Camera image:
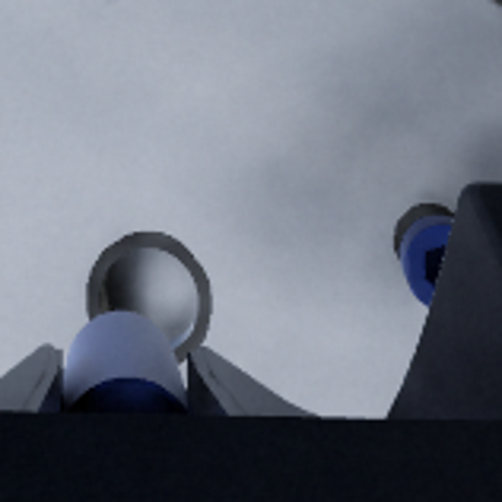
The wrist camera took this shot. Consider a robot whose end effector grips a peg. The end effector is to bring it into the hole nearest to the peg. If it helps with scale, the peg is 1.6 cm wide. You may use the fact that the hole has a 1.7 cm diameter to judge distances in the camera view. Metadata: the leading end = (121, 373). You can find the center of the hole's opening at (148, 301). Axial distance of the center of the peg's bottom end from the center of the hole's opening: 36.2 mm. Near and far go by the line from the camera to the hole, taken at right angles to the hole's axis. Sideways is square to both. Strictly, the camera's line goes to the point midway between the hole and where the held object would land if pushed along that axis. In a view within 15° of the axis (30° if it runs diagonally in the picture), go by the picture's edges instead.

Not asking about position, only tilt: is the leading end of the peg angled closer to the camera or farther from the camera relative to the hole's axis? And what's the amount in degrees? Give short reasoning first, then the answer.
Leading end at (121, 373)
20 mm back along its center line: (123, 404)
If it were straight, that would be at (100, 423)
The difference has a component of 27.7 px closer to the camera
At about 8.45 px/mm, that's 27.7 / 8.45 = 3.3 mm
Its rear end leans asin(3.3 / 20) = 9° that way, so its leading end points farther from the camera
Answer: Farther, 9 degrees
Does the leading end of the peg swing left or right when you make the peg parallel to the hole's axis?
Right
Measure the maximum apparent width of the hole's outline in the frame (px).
110 px
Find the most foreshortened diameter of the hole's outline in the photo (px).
97 px
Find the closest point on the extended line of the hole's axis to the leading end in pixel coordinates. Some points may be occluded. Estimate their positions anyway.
(121, 368)
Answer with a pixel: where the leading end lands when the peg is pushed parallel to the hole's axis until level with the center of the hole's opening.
(148, 305)
